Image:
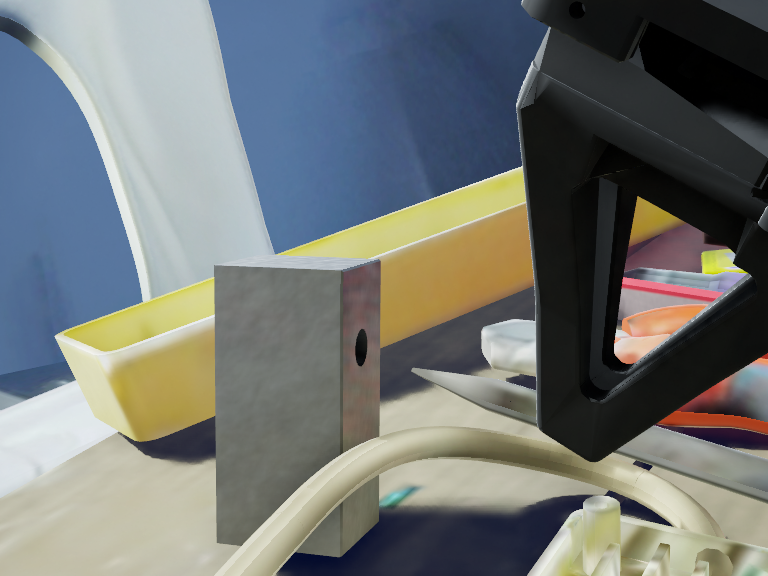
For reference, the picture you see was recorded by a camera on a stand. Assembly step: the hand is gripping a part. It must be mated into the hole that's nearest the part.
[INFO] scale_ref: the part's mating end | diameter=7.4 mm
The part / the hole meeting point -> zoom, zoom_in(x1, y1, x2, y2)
zoom_in(310, 240, 590, 520)
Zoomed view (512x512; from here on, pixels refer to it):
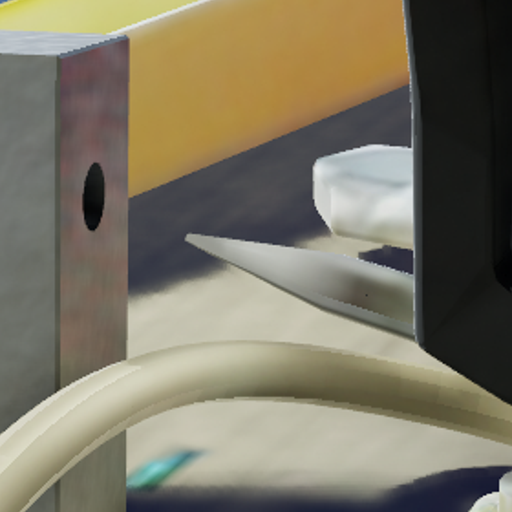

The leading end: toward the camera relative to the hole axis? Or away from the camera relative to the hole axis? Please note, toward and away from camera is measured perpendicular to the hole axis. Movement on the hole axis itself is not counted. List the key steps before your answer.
Leading end at (187, 237), hole at (94, 196)
Gap along the axis ≈ 13.3 mm
Pushed straight in, it lands at (83, 230)
Its miss has a component of 8.1 px toward the camera
Scale that way ≈ 2.55 px/mm
Offset = 8.1 / 2.55 = 3.2 mm
Answer: toward

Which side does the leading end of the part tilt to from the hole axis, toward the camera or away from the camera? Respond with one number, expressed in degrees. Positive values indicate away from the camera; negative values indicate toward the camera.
+7

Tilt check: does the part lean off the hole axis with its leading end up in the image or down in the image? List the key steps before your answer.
Leading end at (187, 237)
20 mm back along its center line: (336, 284)
If it were straight, that would be at (348, 248)
The difference has a component of 36.5 px down in the image
At about 8.46 px/mm, that's 36.5 / 8.46 = 4.3 mm
Its back end leans asin(4.3 / 20) = 12° that way, so its leading end points up in the image
Answer: up

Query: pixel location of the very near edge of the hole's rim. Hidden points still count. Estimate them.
(82, 195)

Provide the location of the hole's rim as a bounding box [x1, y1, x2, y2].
[82, 162, 104, 231]

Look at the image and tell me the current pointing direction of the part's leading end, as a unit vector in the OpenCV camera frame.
[-0.87, -0.25, 0.42]

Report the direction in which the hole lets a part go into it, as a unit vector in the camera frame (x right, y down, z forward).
[-0.95, -0.04, 0.30]

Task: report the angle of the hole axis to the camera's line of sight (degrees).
72 degrees

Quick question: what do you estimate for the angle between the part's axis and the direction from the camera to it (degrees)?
67 degrees
